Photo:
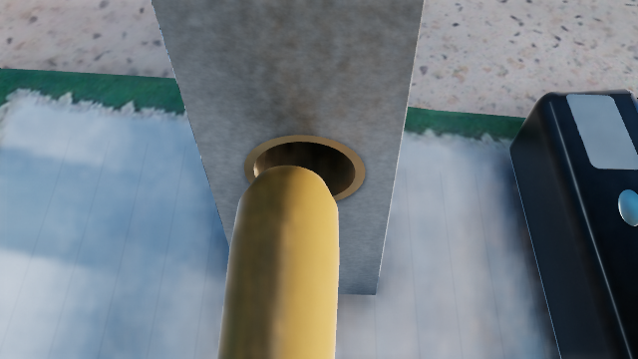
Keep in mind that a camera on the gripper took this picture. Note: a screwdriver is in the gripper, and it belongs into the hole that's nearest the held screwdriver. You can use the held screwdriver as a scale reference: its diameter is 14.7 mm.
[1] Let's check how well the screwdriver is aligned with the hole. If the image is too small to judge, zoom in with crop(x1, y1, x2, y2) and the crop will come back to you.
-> crop(190, 49, 500, 359)
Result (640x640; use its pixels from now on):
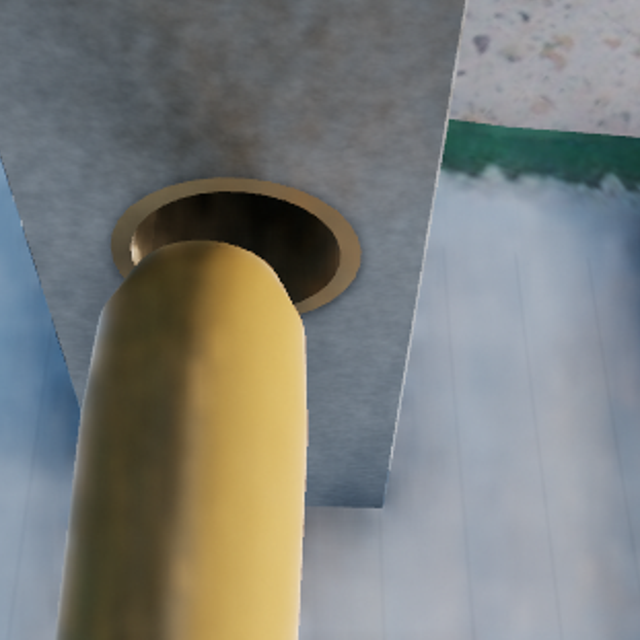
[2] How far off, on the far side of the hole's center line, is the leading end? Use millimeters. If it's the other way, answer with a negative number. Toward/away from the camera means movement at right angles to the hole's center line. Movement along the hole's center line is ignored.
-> -0.7
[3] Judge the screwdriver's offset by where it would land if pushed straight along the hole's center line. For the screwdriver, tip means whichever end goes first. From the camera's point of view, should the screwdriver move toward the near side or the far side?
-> Toward the far side.
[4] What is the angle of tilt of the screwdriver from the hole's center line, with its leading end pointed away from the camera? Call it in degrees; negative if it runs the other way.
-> 8.2
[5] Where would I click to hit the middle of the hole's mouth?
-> [235, 256]
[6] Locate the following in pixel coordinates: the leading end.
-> [205, 283]
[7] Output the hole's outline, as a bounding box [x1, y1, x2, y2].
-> [130, 191, 340, 311]
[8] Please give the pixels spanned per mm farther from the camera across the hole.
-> 7.7
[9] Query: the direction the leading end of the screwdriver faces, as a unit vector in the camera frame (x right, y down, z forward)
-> [0.03, -0.74, 0.68]
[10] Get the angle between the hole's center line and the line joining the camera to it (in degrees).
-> 55.2
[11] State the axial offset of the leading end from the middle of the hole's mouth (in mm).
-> 3.1
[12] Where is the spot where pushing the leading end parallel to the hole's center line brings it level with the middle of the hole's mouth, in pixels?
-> [208, 248]
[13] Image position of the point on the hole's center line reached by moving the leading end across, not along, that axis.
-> [233, 291]
